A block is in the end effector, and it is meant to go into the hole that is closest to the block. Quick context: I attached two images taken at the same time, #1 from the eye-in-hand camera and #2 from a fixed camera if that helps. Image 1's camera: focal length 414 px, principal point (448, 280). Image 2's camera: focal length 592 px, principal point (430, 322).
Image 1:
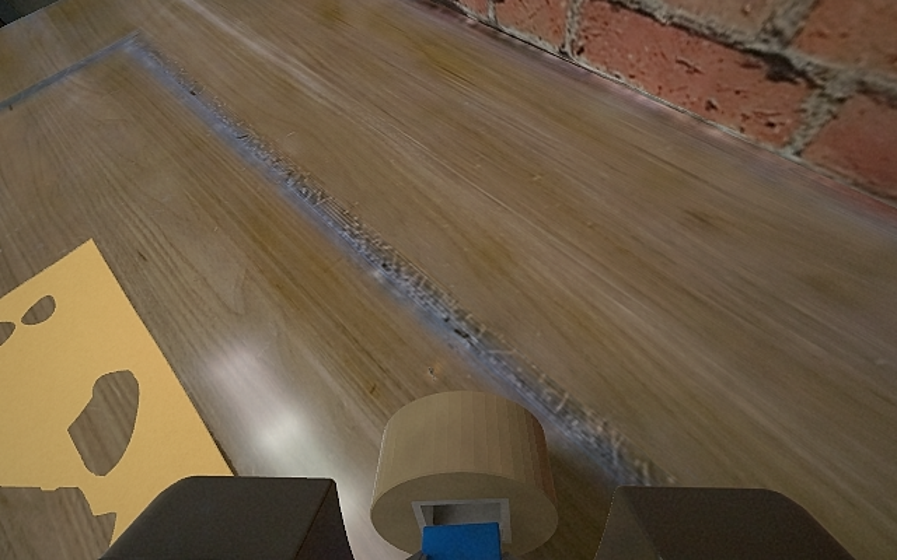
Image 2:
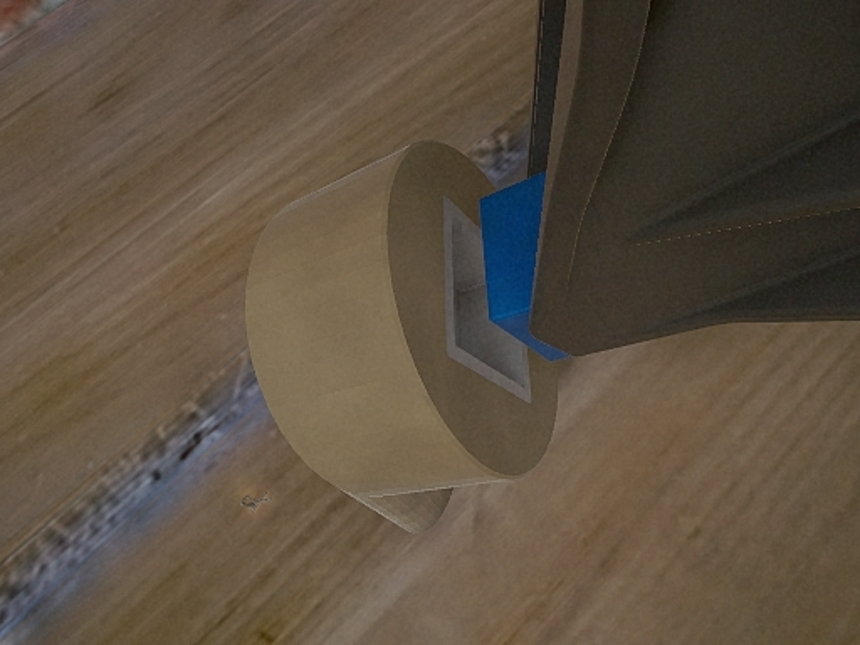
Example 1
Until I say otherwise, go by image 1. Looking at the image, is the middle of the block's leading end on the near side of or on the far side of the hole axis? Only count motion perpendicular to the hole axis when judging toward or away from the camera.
near side

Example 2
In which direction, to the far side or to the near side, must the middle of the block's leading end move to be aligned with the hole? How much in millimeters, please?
far side, 3.6 mm
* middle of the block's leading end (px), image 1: (464, 541)
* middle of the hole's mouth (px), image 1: (463, 523)
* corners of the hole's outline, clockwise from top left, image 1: (420, 505), (500, 502), (504, 540), (431, 542)
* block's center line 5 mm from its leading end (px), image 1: (465, 557)
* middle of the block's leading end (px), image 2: (514, 283)
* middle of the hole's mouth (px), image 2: (489, 303)
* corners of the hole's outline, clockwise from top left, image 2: (451, 212), (515, 272), (525, 388), (454, 345)
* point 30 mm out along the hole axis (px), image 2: (639, 259)
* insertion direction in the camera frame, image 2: [-0.83, 0.25, 0.50]
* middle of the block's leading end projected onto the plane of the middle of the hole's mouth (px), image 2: (480, 294)
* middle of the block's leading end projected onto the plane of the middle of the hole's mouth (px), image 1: (464, 518)
